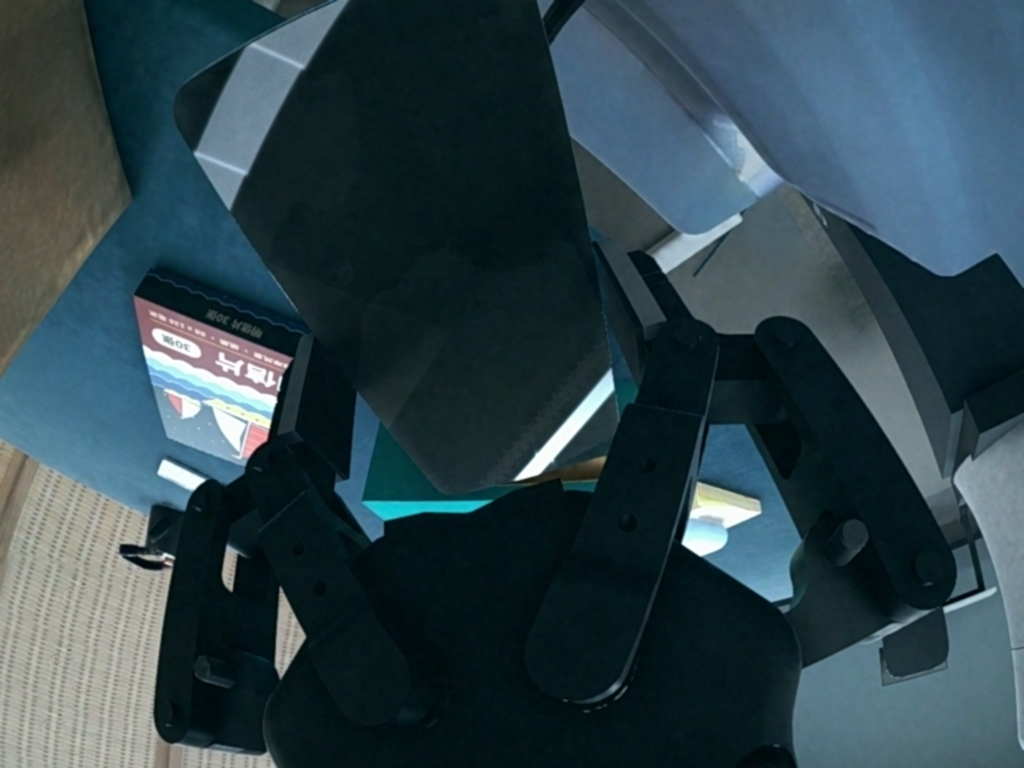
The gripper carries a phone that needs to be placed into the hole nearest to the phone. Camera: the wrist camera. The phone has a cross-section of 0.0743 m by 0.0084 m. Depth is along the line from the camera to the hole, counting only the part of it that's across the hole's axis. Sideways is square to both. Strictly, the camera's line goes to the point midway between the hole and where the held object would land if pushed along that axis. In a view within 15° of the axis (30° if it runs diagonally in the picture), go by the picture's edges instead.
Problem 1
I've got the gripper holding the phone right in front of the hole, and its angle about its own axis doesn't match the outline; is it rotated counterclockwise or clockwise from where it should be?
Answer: It's rotated 13° counterclockwise from where it should be.

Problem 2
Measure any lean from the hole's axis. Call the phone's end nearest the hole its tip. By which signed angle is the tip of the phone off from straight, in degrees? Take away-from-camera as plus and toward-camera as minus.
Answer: -2°

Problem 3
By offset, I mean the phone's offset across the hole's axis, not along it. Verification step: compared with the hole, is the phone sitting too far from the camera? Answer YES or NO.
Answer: NO
